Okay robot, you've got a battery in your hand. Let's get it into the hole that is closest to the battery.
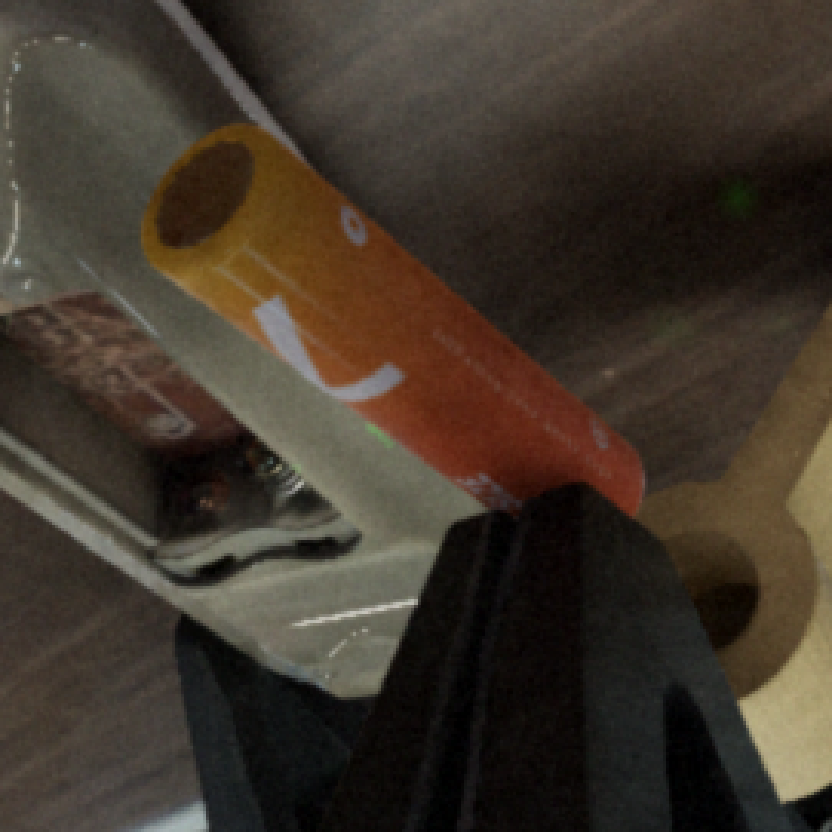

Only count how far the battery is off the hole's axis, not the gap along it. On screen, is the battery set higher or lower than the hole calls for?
lower
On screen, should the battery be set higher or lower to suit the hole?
higher
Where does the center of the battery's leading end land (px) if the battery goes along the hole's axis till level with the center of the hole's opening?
[696, 630]
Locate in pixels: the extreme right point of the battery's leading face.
[653, 488]
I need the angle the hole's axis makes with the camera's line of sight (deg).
27 deg
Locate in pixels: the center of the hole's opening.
[693, 592]
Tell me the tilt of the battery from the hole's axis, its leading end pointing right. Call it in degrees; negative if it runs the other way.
12
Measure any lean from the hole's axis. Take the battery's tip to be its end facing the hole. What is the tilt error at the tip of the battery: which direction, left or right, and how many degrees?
Right, 12°
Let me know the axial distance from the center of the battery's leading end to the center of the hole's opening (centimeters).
2.74 cm
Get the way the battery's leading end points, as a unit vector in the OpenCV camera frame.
[0.51, 0.47, 0.72]
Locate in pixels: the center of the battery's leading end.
[597, 503]
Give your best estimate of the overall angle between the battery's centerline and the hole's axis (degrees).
12 deg
